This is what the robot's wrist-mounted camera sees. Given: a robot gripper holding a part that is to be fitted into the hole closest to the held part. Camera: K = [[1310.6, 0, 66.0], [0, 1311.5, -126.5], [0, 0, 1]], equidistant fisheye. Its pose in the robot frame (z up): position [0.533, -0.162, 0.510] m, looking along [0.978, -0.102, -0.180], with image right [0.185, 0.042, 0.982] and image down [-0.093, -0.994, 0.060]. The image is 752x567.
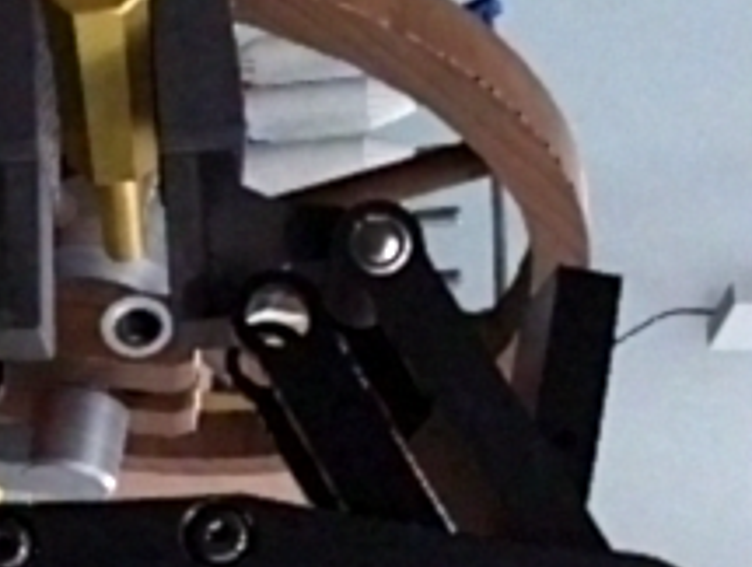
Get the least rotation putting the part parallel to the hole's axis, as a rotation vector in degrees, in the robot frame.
[-1, 0, -1]
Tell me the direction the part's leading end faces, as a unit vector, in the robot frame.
[0.59, -0.81, 0.01]
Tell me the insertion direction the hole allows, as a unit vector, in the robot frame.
[0.58, -0.82, 0.03]
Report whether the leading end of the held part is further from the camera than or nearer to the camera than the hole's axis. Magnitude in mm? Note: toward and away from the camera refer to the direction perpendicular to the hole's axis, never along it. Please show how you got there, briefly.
Leading end at (125, 249), hole at (136, 326)
Gap along the axis ≈ 22.3 mm
Pushed straight in, it lands at (136, 342)
Its miss has a component of 15.6 px nearer to the camera
Scale that way ≈ 6.59 px/mm
Offset = 15.6 / 6.59 = 2.4 mm
So: 2.4 mm nearer
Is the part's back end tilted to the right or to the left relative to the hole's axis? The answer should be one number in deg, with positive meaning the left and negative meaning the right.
-1
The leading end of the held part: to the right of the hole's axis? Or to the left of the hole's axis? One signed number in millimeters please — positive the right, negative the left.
-0.3
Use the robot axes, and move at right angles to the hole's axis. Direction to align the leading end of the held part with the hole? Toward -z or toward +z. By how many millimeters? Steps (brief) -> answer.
Move to the right ≈ 0.3 mm, along [0.18, 0.16, 0.97]
Move further from the camera ≈ 2.4 mm, along [0.80, 0.55, -0.24]
z: 0.3 × 0.97 + 2.4 × -0.24 = -0.3 mm
So: 0.3 mm -z
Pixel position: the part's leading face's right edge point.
(146, 246)
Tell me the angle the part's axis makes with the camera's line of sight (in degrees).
33
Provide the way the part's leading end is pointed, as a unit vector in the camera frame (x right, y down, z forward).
[0.09, 0.75, 0.65]
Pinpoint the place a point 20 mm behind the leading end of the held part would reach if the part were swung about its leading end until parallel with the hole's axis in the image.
(112, 144)
